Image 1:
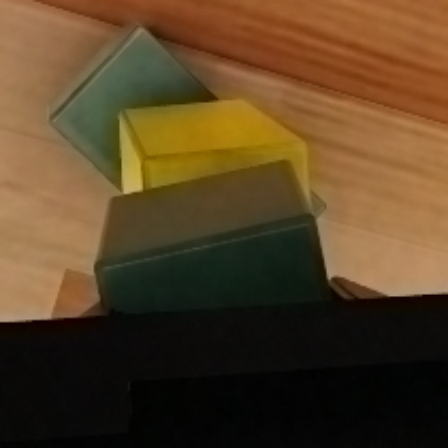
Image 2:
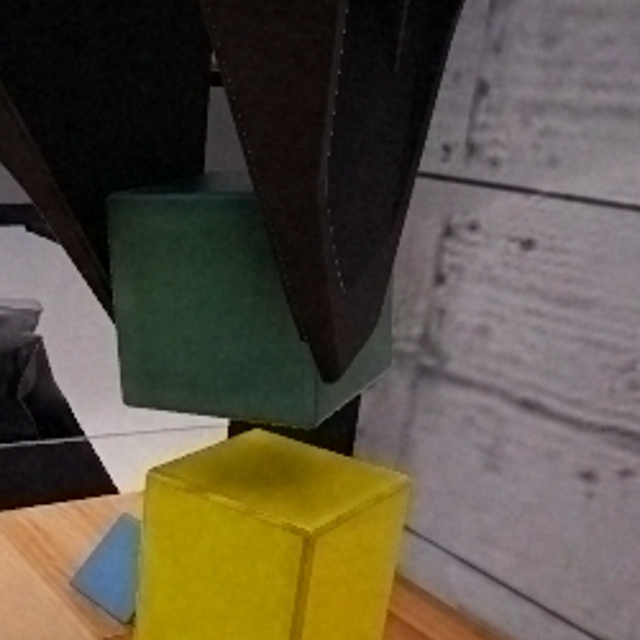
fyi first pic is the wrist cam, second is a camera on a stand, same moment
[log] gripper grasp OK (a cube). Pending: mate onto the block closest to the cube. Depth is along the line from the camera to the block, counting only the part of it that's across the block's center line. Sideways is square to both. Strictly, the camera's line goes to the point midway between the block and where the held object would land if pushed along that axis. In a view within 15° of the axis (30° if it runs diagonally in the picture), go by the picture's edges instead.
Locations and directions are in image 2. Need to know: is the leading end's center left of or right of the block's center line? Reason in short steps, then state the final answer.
Leading end at (259, 389), block at (280, 471)
Gap along the axis ≈ 11.8 mm
Pushed straight on, it lands at (251, 465)
Its miss has a component of 29.5 px left
Scale that way ≈ 6.86 px/mm
Offset = 29.5 / 6.86 = 4.3 mm
Final answer: Left
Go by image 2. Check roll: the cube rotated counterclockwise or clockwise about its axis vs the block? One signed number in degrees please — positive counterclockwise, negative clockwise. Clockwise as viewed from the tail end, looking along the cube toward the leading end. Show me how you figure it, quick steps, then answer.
Across its leading end, its midline runs from (171, 380) to (357, 399)
Matched to the block, that would run from (179, 376) to (351, 403)
So it's rolled about 8° counterclockwise
Final answer: 8
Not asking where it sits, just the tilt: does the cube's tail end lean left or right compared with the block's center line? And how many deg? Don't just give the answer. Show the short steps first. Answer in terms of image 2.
Leading end at (259, 389)
20 mm back along its center line: (255, 248)
If it were straight, that would be at (275, 248)
The difference has a component of 19.6 px left
At about 7.43 px/mm, that's 19.6 / 7.43 = 2.6 mm
Its tail end leans asin(2.6 / 20) = 7° that way, so its leading end points right
Final answer: 7° left
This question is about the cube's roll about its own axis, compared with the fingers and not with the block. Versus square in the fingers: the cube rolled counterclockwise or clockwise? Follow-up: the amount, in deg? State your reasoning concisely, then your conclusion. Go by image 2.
Across its leading end, its midline runs from (171, 380) to (357, 399)
Square in the fingers, that would run from (180, 376) to (349, 404)
So it's rolled about 9° counterclockwise
Final answer: 9° counterclockwise
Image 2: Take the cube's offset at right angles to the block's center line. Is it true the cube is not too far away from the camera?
No
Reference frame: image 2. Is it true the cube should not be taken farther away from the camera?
Yes
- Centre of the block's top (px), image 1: (231, 235)
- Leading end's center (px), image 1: (217, 266)
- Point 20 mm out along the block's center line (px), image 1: (253, 269)
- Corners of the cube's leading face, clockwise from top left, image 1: (105, 196), (291, 155), (327, 335), (142, 379)
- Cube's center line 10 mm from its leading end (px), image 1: (220, 291)
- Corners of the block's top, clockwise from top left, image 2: (142, 467), (255, 425), (414, 475), (312, 531)
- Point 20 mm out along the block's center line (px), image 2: (296, 338)
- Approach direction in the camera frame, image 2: [-0.05, 0.92, 0.39]
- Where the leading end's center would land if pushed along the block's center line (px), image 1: (206, 246)
